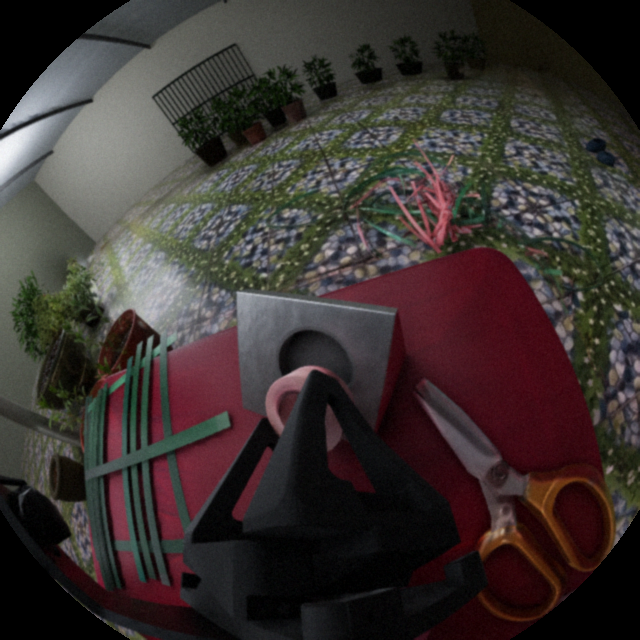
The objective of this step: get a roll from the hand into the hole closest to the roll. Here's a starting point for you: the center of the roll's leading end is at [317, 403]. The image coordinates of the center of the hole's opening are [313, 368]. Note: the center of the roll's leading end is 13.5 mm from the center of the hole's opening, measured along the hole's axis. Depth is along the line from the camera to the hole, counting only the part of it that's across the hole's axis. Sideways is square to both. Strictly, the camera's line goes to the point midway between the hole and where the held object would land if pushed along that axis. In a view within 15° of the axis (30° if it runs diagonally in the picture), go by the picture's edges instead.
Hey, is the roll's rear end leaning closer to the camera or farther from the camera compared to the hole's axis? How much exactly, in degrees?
closer, 1.9°

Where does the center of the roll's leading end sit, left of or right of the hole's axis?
right

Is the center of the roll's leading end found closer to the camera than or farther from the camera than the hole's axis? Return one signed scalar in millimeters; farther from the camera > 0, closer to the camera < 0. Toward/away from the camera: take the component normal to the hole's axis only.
+8.0

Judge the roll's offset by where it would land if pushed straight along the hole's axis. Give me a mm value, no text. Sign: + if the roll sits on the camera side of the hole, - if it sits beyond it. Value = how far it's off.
-8.0

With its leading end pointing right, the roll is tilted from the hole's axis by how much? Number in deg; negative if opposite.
+8.4

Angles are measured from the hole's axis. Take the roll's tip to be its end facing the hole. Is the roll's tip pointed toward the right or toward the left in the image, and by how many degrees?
Toward the right, 8.4°

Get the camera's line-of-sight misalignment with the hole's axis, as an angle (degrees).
33.4°

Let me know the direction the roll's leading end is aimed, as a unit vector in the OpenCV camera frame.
[0.45, -0.12, 0.89]

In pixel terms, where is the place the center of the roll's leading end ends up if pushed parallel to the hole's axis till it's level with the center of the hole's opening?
[325, 392]

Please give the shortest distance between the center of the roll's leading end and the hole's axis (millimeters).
16.6 mm
